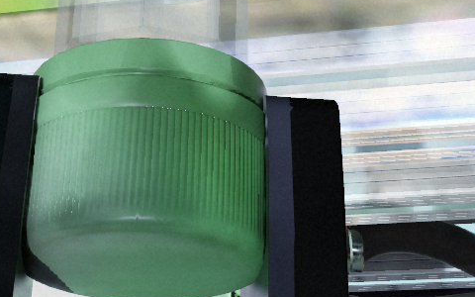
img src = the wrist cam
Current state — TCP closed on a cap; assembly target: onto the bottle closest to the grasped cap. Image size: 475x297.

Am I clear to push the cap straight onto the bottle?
No. Tilt the cap's back end 4° farther from the camera, pivoting on its leading end. Then guide it straight on.
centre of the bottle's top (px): (149, 68)
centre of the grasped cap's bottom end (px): (148, 94)
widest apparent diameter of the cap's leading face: 238 px
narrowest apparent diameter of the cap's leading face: 106 px
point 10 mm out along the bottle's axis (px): (145, 158)
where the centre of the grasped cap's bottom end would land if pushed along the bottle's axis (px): (149, 68)
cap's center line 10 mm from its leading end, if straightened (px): (144, 186)
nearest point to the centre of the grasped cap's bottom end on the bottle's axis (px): (148, 93)
